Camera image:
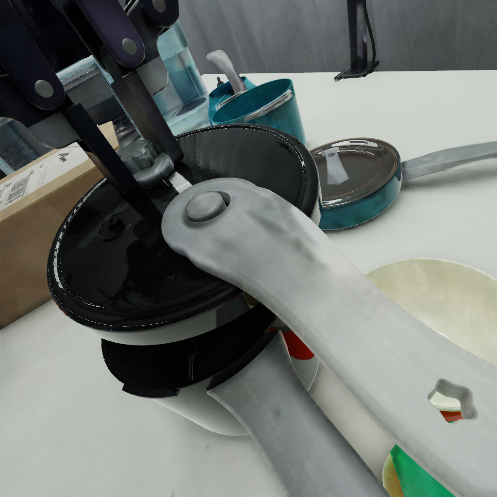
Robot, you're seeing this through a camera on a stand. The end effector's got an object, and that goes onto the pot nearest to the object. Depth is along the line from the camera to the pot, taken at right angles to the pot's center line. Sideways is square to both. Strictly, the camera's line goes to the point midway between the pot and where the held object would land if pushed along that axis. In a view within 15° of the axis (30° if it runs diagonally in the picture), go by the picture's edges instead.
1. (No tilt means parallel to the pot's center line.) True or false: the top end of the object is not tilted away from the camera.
True
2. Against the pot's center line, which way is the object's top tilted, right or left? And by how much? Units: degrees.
1° right
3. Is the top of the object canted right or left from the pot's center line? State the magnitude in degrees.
1° right
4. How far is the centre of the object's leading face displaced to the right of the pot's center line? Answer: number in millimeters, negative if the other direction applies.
+17.2
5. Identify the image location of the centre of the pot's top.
(192,283)
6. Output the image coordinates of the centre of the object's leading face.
(187,217)
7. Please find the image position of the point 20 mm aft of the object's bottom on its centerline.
(166,183)
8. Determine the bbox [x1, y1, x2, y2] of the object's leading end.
[65, 141, 322, 346]
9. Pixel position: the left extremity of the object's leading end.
(66,295)
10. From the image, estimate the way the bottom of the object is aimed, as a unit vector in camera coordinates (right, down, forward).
[0.27, 0.63, 0.73]
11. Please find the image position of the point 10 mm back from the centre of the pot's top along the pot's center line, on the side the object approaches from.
(182,271)
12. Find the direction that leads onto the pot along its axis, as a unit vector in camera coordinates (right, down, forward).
[0.37, 0.69, 0.62]
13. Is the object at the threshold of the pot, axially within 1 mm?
No
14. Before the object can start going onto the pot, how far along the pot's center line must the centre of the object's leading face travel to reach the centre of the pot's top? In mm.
36.7 mm
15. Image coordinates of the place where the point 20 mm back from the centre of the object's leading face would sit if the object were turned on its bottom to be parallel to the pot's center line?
(163,181)
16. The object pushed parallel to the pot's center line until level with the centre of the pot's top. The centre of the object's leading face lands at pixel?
(220,268)
